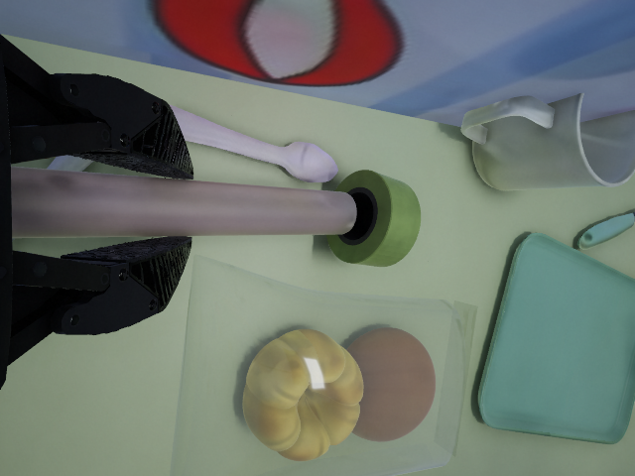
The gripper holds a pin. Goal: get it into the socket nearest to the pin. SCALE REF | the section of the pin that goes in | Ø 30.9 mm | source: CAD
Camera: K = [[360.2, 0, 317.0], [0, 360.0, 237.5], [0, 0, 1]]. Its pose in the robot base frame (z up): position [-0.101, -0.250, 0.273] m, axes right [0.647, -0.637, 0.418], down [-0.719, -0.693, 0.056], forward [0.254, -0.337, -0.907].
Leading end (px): (343, 213)
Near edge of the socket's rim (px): (372, 220)
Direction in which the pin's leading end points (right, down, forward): [0.81, -0.01, 0.59]
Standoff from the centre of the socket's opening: 8.4 mm
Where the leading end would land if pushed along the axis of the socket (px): (352, 215)
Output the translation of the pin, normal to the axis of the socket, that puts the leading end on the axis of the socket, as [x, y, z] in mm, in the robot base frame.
[0.0, -0.7, 2.7]
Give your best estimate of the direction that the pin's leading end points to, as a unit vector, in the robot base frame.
[0.68, -0.70, -0.19]
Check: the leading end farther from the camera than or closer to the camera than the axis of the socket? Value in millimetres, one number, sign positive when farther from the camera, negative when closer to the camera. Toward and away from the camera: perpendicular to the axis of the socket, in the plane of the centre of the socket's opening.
2.8
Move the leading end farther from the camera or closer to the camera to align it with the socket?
Closer
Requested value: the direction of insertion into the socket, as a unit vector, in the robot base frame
[0.56, -0.80, -0.22]
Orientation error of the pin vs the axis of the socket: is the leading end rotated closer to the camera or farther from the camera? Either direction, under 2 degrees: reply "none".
none
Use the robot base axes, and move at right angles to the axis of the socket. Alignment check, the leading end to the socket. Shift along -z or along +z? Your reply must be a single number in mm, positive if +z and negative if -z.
2.7
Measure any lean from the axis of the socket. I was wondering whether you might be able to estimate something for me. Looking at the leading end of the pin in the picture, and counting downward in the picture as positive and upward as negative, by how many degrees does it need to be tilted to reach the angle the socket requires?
+8.8°
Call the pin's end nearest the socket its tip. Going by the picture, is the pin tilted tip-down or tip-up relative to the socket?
tip-up
